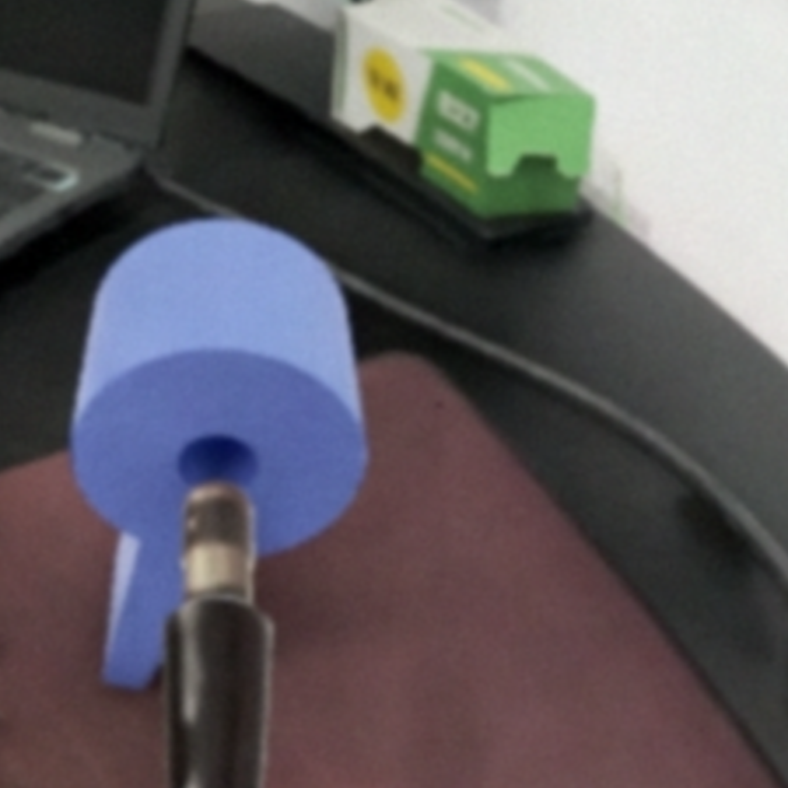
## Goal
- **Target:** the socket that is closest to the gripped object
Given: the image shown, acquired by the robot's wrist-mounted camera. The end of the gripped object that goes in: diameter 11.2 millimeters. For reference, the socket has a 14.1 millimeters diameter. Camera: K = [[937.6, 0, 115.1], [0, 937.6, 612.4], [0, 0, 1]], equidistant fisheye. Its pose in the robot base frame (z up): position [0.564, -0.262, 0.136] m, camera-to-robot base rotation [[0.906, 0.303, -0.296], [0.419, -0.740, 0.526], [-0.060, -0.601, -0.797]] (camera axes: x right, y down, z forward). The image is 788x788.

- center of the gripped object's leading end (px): [217, 498]
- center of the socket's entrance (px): [217, 465]
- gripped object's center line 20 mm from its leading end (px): [216, 606]
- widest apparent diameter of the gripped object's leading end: 65 px
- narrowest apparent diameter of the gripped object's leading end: 38 px
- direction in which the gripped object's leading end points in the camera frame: [0.07, -0.88, 0.47]
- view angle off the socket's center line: 44°
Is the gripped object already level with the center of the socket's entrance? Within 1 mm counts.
no
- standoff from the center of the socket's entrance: 11.7 mm
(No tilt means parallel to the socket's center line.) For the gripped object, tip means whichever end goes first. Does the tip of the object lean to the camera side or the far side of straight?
It leans to the camera side, by 8°.
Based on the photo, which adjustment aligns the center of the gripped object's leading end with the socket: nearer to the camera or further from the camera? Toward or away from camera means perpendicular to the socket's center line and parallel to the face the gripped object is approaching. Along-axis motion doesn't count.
further
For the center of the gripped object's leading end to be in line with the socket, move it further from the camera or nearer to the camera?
further
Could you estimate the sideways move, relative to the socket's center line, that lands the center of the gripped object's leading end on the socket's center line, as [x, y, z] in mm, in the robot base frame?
[-0.1, 0.0, -3.9]
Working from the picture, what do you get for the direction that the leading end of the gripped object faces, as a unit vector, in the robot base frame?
[-0.34, 0.93, 0.14]
